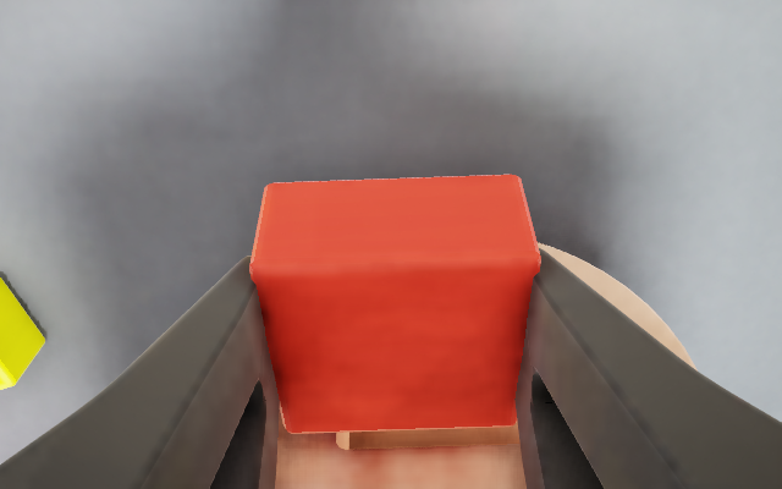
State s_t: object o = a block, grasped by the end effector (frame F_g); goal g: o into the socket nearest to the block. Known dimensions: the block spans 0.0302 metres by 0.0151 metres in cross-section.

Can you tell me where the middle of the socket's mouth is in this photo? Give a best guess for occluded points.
(451, 392)

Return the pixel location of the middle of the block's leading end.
(399, 387)

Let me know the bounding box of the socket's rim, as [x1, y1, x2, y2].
[335, 341, 578, 449]

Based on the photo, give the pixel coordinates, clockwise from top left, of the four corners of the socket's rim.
(340, 348), (555, 341), (578, 442), (335, 449)

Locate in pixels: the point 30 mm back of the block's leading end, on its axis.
(393, 215)

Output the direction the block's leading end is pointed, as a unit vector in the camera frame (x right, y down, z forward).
[0.03, 0.75, 0.66]

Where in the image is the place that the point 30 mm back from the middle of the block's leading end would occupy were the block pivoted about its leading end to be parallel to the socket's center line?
(391, 219)

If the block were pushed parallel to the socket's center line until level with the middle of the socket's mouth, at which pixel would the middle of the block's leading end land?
(401, 409)

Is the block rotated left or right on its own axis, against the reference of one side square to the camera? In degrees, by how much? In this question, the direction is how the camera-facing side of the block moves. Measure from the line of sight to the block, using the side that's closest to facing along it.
0°

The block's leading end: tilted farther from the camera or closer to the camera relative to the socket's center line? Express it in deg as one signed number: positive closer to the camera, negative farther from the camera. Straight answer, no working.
1

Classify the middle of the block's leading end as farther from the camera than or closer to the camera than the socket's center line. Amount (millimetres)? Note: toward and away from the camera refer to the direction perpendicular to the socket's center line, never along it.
closer, 3 mm

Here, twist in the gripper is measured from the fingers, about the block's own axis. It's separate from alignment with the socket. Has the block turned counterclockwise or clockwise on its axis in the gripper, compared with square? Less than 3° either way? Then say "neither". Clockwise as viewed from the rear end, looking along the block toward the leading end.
neither
